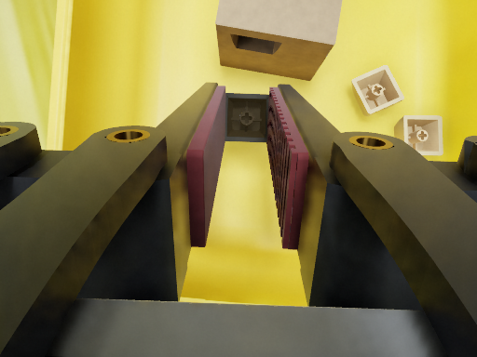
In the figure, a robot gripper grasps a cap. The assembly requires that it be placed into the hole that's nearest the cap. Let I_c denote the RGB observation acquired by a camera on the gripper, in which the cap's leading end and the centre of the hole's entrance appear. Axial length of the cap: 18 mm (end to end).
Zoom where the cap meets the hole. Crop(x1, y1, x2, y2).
crop(140, 0, 330, 190)
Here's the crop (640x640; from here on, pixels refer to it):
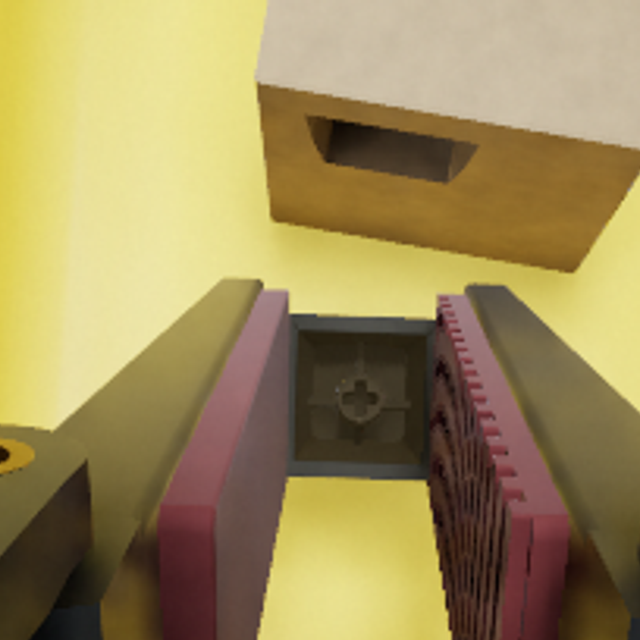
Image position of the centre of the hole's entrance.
(389, 152)
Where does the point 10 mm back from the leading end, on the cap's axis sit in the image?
(359, 410)
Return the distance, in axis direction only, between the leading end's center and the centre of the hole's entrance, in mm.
20.6 mm
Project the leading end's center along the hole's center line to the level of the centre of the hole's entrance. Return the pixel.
(392, 150)
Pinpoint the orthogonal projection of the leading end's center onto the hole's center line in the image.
(359, 324)
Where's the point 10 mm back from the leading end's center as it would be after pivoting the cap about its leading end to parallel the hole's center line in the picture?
(347, 407)
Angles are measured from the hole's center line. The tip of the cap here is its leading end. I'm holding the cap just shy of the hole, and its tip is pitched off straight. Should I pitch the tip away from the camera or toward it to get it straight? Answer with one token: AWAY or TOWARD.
AWAY
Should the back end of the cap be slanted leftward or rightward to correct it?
It should be slanted leftward.
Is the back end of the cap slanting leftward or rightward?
It slants rightward.
